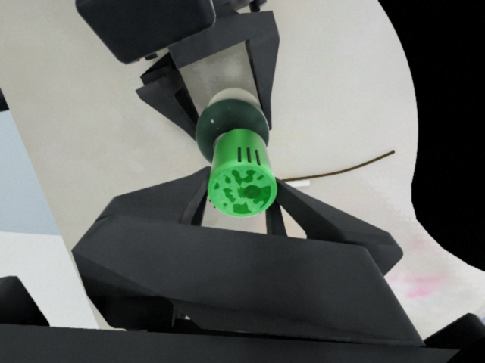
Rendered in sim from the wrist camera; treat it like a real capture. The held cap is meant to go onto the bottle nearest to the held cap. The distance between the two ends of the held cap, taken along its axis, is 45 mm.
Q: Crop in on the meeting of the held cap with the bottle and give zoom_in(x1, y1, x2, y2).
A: zoom_in(210, 100, 320, 210)
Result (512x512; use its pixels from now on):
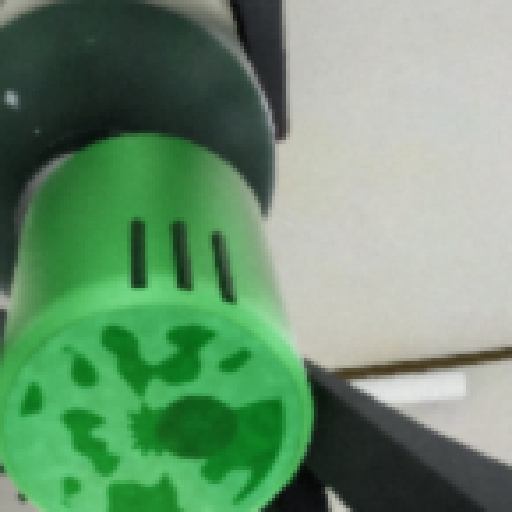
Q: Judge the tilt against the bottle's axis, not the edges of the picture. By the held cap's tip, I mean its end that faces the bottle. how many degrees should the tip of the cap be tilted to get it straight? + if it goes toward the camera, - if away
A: -5°
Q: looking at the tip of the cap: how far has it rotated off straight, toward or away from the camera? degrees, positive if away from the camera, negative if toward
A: -5°
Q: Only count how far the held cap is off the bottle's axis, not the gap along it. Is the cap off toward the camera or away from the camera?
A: away from the camera
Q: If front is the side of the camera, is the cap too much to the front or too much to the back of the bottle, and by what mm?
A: Too much to the back, 1.3 mm.
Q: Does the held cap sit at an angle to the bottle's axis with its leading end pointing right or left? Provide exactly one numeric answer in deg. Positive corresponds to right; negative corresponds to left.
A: -1
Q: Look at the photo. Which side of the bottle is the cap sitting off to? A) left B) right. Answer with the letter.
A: B
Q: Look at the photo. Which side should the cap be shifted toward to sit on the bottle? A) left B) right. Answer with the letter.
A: A
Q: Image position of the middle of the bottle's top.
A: x=99, y=232
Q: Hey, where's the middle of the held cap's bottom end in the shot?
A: x=143, y=249
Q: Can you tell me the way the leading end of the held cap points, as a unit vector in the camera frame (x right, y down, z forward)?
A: [-0.03, -0.57, 0.82]
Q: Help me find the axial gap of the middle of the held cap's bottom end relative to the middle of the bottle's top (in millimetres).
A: 2.6
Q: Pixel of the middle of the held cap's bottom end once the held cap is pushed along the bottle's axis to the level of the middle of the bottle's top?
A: x=143, y=242
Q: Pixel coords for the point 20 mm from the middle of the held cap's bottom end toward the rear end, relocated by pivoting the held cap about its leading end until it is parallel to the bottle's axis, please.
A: x=144, y=306
